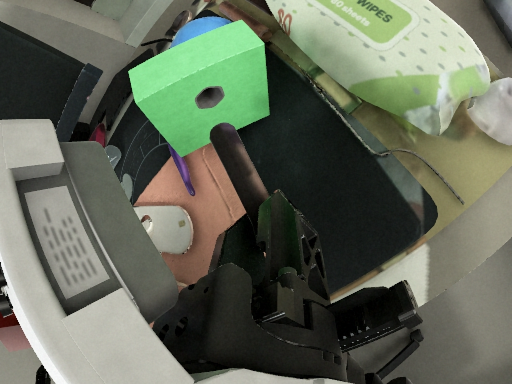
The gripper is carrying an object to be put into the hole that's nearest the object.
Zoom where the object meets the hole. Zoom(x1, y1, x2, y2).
zoom(130, 60, 300, 230)
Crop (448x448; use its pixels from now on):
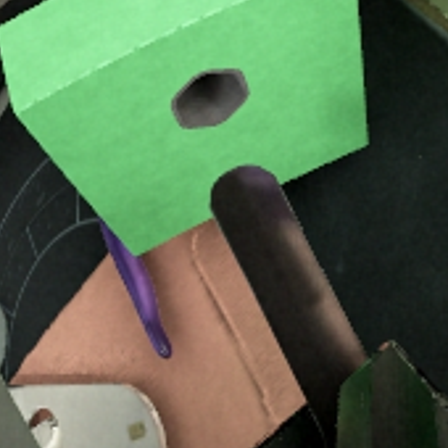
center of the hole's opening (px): (210, 99)
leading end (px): (237, 183)
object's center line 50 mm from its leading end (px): (317, 342)
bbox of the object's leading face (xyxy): [208, 160, 266, 205]
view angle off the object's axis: 50°
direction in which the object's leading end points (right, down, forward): [-0.42, -0.82, 0.40]
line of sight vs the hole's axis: 48°
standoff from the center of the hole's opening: 30 mm
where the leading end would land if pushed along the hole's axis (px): (198, 105)

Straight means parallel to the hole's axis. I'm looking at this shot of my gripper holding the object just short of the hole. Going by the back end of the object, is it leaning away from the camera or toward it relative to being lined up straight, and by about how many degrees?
Toward the camera, 6°

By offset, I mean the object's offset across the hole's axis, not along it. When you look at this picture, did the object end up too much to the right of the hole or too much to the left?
left

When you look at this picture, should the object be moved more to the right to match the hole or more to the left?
right
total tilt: 6°
